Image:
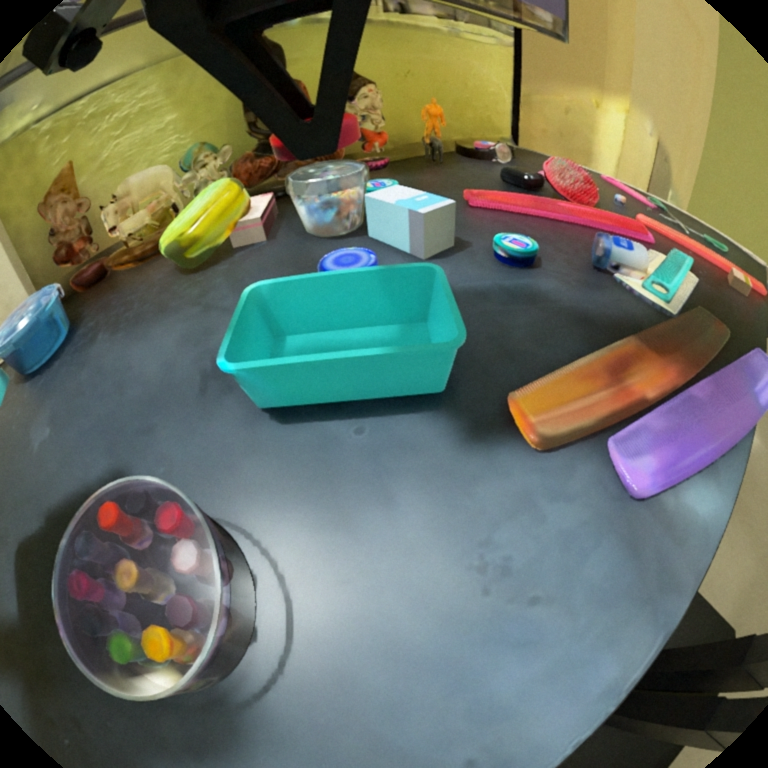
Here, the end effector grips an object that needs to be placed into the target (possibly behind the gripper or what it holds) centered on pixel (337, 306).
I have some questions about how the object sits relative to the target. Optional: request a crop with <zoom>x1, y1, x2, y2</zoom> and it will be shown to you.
<zoom>150, 30, 590, 470</zoom>
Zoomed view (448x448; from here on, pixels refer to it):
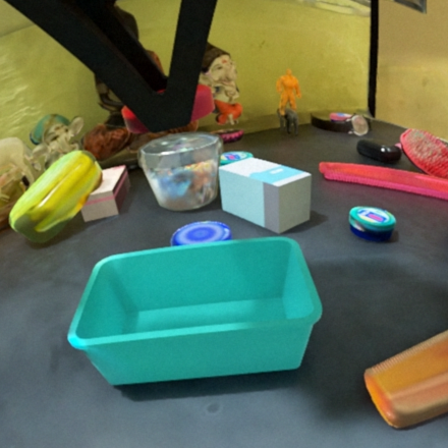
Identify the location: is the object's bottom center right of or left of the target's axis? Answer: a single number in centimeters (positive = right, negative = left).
0.34
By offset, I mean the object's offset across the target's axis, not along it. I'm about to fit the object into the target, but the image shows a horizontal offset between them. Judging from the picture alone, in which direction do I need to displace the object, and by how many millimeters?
Left, 3.4 mm.
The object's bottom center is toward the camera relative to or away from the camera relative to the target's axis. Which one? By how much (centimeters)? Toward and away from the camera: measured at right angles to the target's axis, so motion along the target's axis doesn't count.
1.85 cm away
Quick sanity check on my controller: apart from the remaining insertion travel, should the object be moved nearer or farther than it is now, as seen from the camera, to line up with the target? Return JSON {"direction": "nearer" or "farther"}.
{"direction": "nearer"}
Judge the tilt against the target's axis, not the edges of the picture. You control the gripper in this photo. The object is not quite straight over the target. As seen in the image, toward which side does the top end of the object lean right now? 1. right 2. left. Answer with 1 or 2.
2
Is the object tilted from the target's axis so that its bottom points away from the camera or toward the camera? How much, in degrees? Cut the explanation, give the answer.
5° away
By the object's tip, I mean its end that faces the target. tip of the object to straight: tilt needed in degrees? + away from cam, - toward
-5°
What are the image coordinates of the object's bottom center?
(170, 117)
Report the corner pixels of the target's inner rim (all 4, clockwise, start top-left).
(102, 261), (290, 239), (316, 316), (71, 341)
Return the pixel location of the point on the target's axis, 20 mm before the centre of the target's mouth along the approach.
(183, 244)
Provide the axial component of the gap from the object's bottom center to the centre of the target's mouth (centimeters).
7.10
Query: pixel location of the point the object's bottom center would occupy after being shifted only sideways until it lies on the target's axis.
(163, 125)
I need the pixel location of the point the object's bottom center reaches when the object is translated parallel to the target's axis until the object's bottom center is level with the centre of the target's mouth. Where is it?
(194, 259)
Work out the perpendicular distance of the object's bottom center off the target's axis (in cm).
1.88
